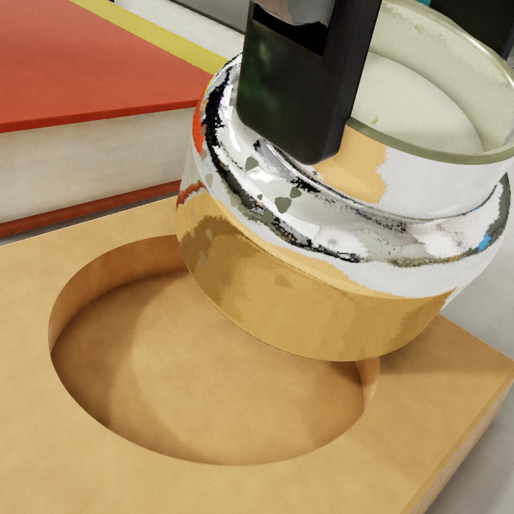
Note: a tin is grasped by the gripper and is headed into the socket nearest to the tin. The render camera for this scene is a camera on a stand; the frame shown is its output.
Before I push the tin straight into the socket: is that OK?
No. Tilt the tin's tail end 7.4° left and 17.6° farther from the camera, pivoting on its bottom. Move the tin 18 mm left and 24 mm closer to the camera. Then guide it straight in.
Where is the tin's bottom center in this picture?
(310, 238)
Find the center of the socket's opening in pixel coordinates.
(222, 322)
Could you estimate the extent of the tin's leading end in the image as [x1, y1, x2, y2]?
[176, 145, 433, 363]
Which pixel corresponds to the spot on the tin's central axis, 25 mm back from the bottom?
(342, 179)
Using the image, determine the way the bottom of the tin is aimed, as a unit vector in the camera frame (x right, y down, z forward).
[-0.30, 0.66, 0.69]
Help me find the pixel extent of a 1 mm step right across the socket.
3.8
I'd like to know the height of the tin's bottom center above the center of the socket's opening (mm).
17
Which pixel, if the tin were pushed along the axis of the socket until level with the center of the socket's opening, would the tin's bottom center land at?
(298, 285)
